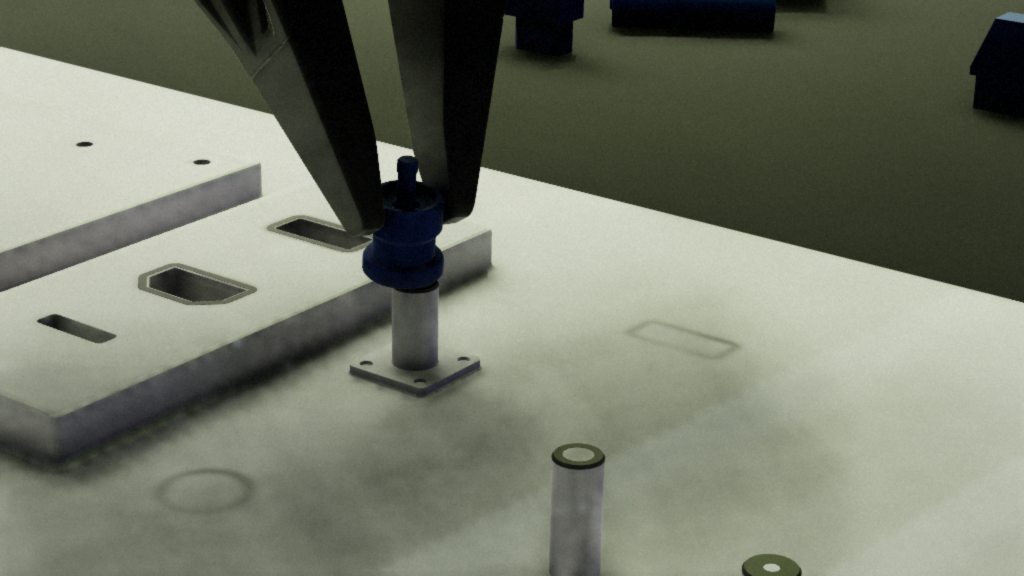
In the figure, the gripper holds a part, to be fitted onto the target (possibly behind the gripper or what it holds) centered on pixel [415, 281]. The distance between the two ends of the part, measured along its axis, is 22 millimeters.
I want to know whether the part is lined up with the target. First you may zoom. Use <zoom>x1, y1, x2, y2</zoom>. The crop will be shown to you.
<zoom>260, 100, 470, 310</zoom>
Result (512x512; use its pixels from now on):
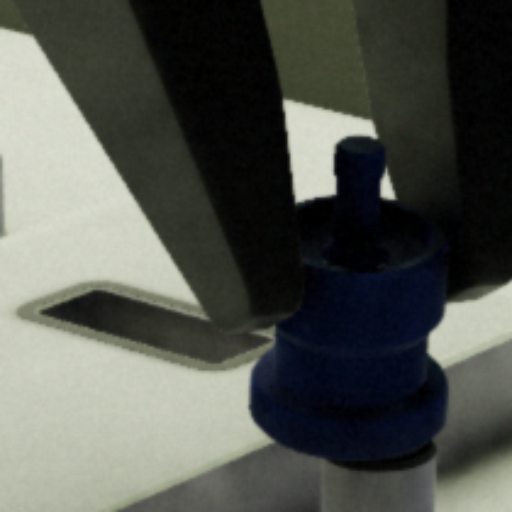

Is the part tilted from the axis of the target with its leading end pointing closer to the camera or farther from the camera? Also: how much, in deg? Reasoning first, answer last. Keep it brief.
Leading end at (347,415)
20 mm back along its center line: (359,167)
If it were straight, that would be at (347,152)
The difference has a component of 11.9 px closer to the camera
At about 4.39 px/mm, that's 11.9 / 4.39 = 2.7 mm
Its top leans asin(2.7 / 20) = 8° that way, so its leading end points farther from the camera
So: Farther, 8 degrees

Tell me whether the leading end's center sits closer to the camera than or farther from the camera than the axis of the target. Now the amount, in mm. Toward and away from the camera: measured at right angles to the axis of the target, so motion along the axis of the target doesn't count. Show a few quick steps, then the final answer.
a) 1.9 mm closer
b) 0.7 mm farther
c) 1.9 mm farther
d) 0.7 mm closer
Leading end at (347,415), target at (378,443)
Gap along the axis ≈ 1.4 mm
Pushed straight on, it lands at (348,433)
Its miss has a component of 9.7 px farther from the camera
Scale that way ≈ 5.01 px/mm
Offset = 9.7 / 5.01 = 1.9 mm
So: c

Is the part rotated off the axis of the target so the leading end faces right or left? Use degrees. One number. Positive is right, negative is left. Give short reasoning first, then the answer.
Leading end at (347,415)
20 mm back along its center line: (359,167)
If it were straight, that would be at (347,152)
The difference has a component of 12.4 px right
At about 14.13 px/mm, that's 12.4 / 14.13 = 0.9 mm
Its top leans asin(0.9 / 20) = 3° that way, so its leading end points left
So: -3
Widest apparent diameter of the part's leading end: 198 px
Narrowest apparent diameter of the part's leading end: 95 px
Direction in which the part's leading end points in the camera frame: [-0.07, 0.87, 0.49]
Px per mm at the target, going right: 13.8
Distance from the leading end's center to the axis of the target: 2.9 mm
